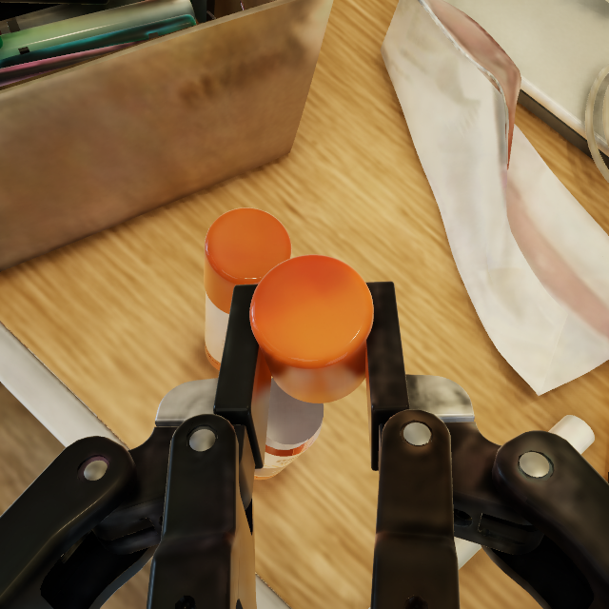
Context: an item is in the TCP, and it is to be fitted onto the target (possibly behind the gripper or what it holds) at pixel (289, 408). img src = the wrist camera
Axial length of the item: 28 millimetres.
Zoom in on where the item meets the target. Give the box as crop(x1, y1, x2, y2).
crop(160, 260, 410, 510)
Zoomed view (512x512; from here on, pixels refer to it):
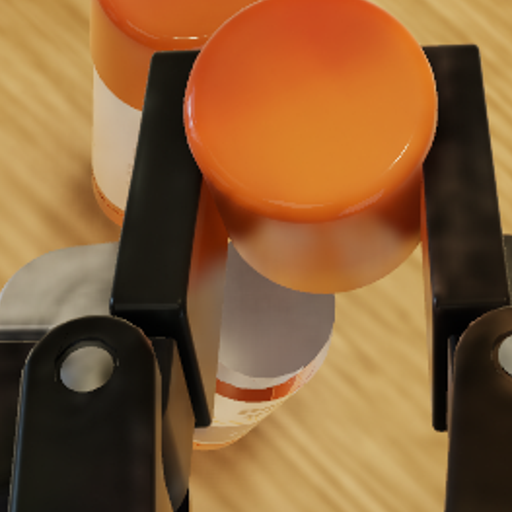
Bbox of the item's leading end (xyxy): [219, 89, 435, 294]
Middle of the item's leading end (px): (326, 188)
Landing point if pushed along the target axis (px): (281, 258)
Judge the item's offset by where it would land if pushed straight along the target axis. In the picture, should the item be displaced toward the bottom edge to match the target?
Yes
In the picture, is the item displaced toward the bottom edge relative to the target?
No
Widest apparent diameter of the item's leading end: 218 px
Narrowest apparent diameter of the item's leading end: 204 px
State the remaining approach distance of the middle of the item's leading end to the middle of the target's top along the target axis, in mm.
Can't tell exactly when looking along the axis: roughly 20 to 40 mm. A side view would help.
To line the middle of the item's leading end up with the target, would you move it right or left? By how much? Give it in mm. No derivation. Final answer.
Left, 2 mm
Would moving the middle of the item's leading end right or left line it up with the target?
Left
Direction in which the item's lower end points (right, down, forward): [0.08, 0.41, 0.91]
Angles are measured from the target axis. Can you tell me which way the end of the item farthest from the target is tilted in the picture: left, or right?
Left
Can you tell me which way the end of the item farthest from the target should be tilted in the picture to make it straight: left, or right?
Right
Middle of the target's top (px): (264, 304)
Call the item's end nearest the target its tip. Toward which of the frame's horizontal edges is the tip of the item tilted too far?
Toward the bottom edge
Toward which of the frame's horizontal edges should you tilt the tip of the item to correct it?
Toward the top edge
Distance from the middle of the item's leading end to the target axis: 7 mm
